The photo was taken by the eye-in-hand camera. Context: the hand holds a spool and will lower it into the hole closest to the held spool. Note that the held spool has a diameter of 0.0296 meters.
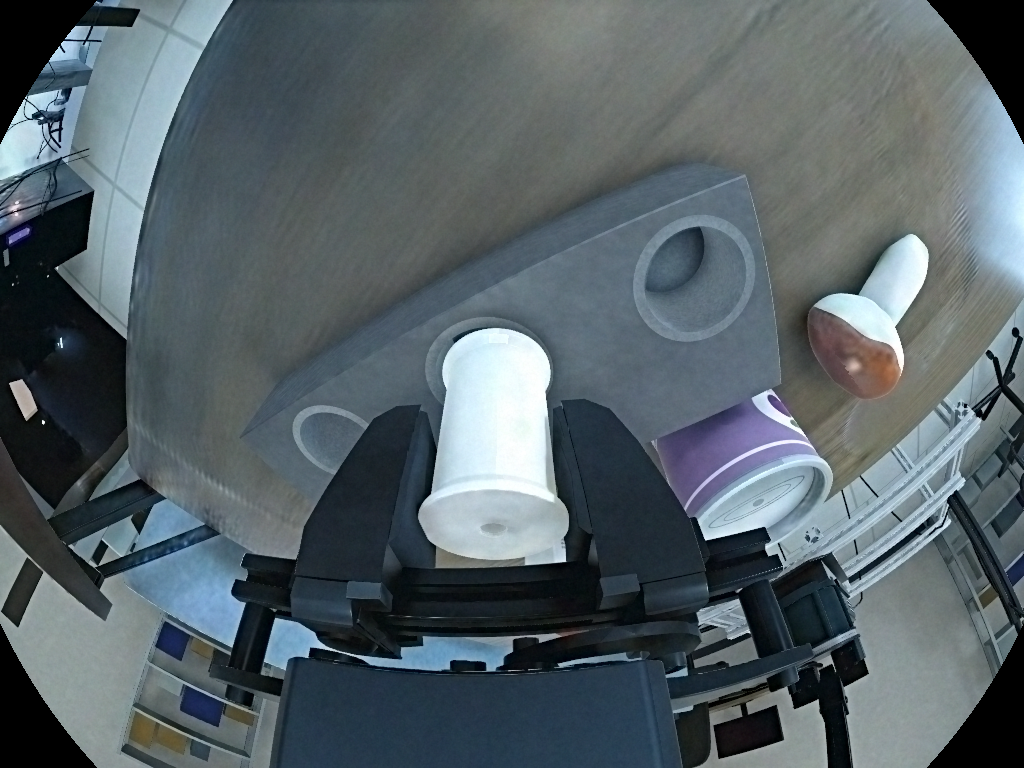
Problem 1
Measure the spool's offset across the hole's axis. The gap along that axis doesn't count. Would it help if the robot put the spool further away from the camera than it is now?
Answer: Yes

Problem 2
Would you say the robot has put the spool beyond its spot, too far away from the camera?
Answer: No

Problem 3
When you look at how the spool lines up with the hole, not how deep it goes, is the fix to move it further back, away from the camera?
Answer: Yes

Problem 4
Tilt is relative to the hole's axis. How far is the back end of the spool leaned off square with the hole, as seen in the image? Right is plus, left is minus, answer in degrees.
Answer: 2°

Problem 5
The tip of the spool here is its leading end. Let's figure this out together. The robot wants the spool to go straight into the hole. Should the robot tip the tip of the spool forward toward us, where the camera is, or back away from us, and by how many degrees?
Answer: Back away from us, 5 degrees.

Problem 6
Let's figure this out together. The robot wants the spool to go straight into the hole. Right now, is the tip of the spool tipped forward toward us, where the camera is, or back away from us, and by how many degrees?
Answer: Forward toward us, 5 degrees.

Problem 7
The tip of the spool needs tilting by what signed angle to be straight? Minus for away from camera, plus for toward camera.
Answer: -5°

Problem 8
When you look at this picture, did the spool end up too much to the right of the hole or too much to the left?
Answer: right

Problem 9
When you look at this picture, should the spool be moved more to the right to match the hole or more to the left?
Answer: left

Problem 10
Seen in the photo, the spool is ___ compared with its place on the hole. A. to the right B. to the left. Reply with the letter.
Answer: A
